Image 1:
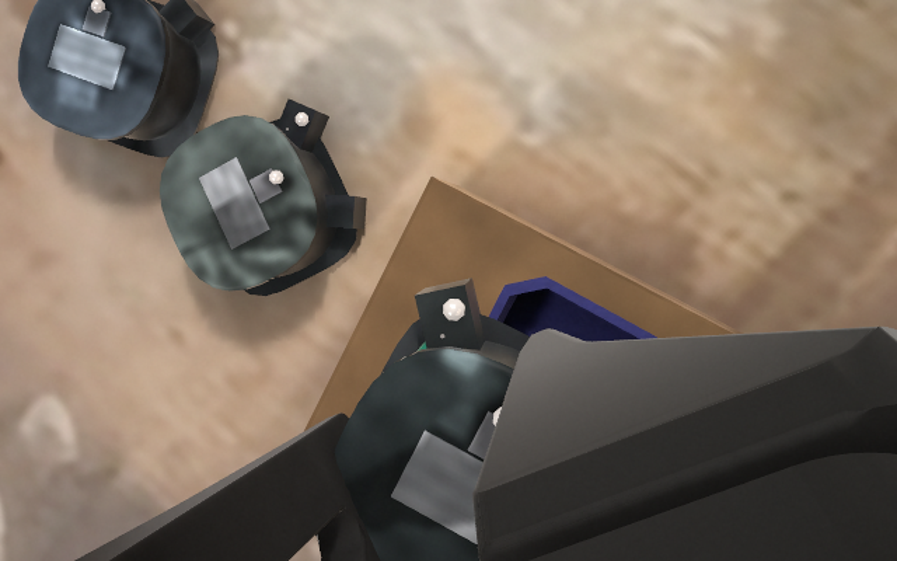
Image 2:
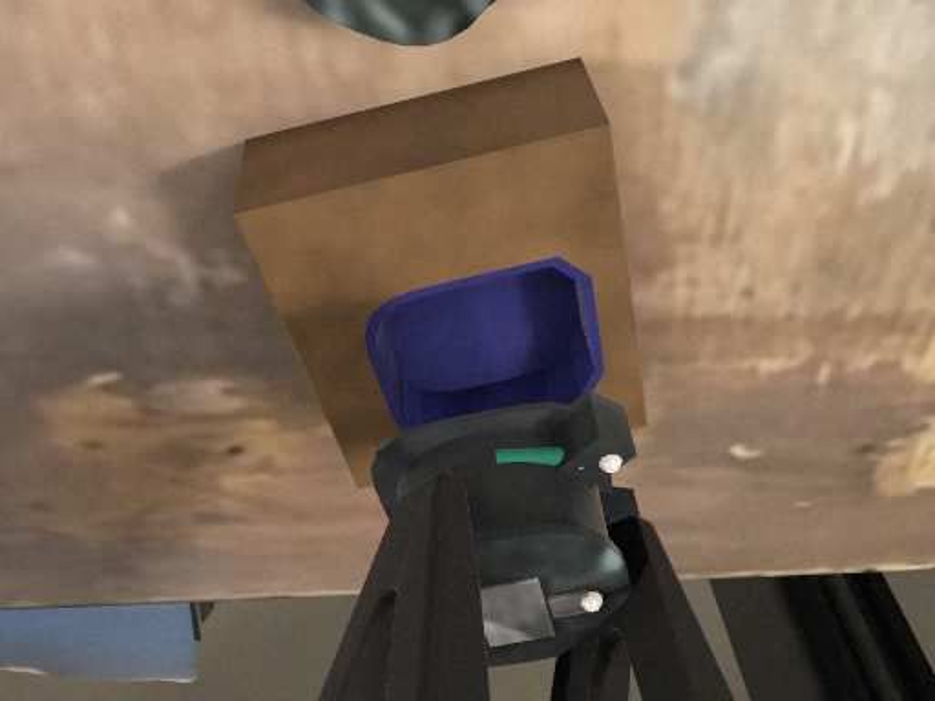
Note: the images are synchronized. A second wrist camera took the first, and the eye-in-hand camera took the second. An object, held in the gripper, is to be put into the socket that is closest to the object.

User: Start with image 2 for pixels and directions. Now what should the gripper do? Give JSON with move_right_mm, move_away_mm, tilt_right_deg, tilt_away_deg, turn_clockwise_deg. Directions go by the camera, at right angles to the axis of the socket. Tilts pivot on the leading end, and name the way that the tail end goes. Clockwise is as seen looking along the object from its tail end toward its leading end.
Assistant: {"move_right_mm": 0.4, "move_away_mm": 8.1, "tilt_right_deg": 1, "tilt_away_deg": -5, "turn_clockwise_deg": 0}
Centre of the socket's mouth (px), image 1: (560, 412)
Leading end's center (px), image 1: (491, 433)
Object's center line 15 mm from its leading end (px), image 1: (479, 467)
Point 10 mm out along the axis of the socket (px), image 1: (555, 424)
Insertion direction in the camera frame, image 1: [0.21, -0.04, 0.98]
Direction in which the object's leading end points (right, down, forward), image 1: [0.15, -0.11, 0.98]
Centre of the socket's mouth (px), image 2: (489, 361)
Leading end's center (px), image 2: (507, 482)
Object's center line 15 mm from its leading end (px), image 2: (519, 570)
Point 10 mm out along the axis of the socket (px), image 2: (495, 398)
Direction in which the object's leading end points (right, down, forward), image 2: [-0.09, -0.72, 0.69]
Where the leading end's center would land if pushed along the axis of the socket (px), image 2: (481, 329)
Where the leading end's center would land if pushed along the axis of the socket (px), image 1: (522, 390)
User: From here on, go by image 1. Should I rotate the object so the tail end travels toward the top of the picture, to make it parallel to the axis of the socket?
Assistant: Yes
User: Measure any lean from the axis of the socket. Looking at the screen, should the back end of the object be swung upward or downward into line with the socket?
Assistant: upward
